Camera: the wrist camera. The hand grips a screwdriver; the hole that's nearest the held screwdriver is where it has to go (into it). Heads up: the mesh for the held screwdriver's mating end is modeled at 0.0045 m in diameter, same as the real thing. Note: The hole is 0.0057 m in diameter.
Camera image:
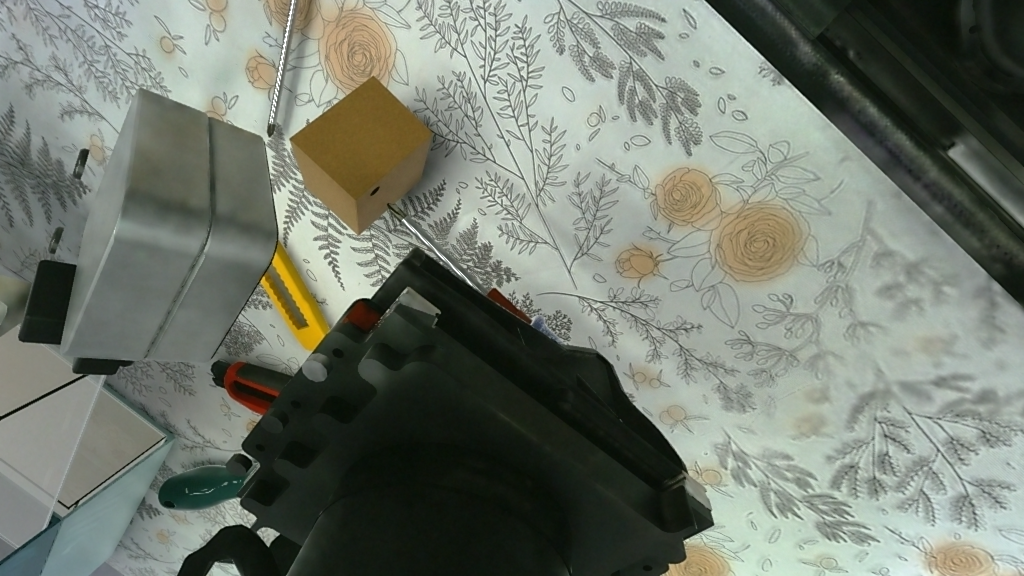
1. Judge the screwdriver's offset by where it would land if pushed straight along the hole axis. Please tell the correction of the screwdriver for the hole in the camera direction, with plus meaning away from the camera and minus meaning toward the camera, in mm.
-2 mm
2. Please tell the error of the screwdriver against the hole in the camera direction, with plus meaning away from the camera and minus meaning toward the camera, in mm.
+2 mm
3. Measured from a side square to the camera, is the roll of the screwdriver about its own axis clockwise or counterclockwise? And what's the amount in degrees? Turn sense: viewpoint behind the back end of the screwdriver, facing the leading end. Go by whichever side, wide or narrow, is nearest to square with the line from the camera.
Hard to tell from this view: somewhere between 53 deg clockwise and 8 deg clockwise. A closer look or another angle would help.
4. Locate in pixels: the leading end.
(387, 203)
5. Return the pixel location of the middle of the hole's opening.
(375, 191)
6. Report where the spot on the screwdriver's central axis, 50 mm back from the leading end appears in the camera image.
(472, 283)
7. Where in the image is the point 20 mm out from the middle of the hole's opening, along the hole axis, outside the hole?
(410, 224)
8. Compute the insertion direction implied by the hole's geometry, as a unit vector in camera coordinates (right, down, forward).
[-0.72, -0.68, -0.10]
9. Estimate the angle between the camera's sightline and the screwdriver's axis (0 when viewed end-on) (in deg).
75 deg
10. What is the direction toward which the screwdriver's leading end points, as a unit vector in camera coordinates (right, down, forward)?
[-0.73, -0.68, -0.06]
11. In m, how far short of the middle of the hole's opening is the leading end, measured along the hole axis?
0.007 m
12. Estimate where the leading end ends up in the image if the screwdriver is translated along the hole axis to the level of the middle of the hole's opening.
(375, 192)
